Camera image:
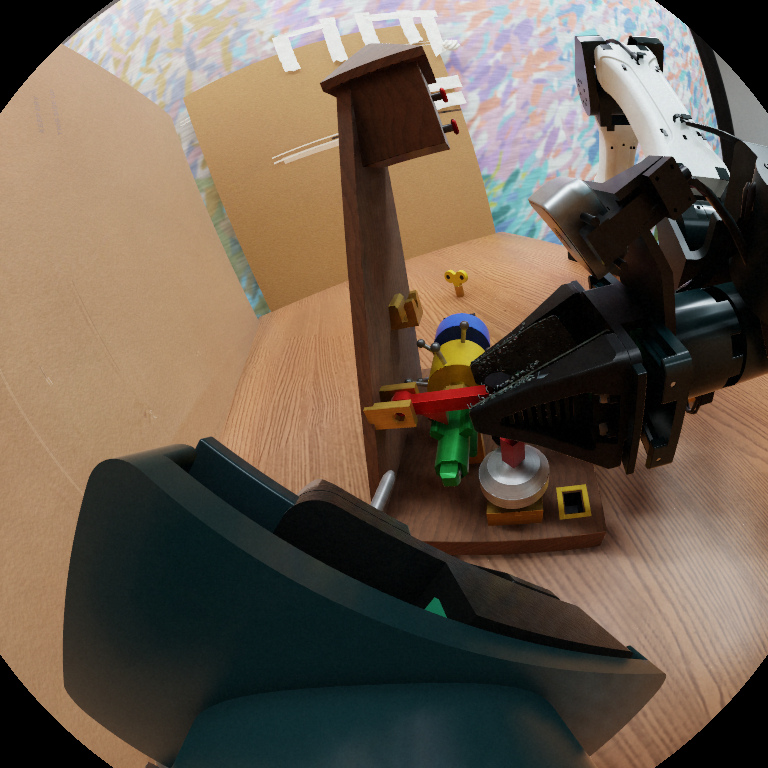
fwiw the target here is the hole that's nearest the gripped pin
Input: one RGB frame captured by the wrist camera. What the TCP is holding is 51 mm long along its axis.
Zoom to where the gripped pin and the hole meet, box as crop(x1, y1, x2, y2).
crop(310, 400, 470, 560)
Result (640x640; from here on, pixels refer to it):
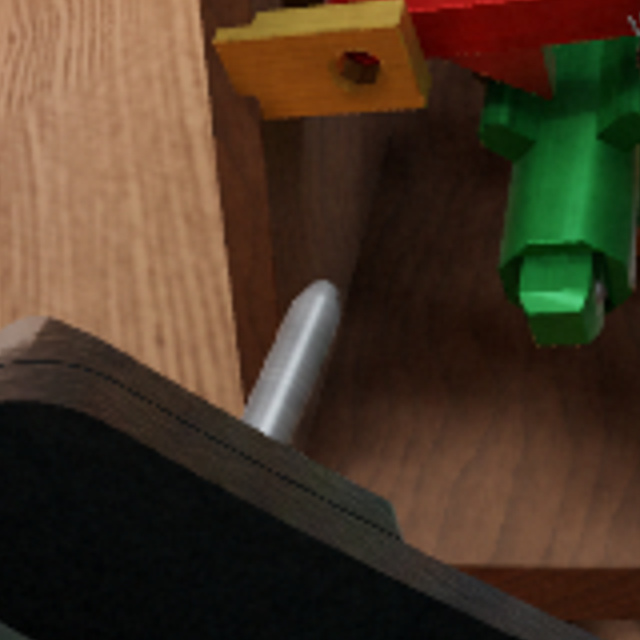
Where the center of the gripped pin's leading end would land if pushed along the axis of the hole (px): (386, 64)
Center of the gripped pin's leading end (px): (325, 287)

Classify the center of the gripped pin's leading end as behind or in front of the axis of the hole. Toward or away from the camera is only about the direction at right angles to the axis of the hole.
In front

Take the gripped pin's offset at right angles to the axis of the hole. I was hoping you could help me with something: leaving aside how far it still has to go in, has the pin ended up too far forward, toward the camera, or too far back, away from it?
forward
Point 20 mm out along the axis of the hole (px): (328, 175)
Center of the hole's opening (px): (358, 72)

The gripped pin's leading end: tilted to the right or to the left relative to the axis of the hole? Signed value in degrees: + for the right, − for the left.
6

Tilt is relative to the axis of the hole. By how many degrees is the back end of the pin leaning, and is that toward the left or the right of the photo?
6°, toward the left.
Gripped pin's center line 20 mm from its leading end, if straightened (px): (286, 428)
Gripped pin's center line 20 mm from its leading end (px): (268, 422)
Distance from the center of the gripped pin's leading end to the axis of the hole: 4.5 mm
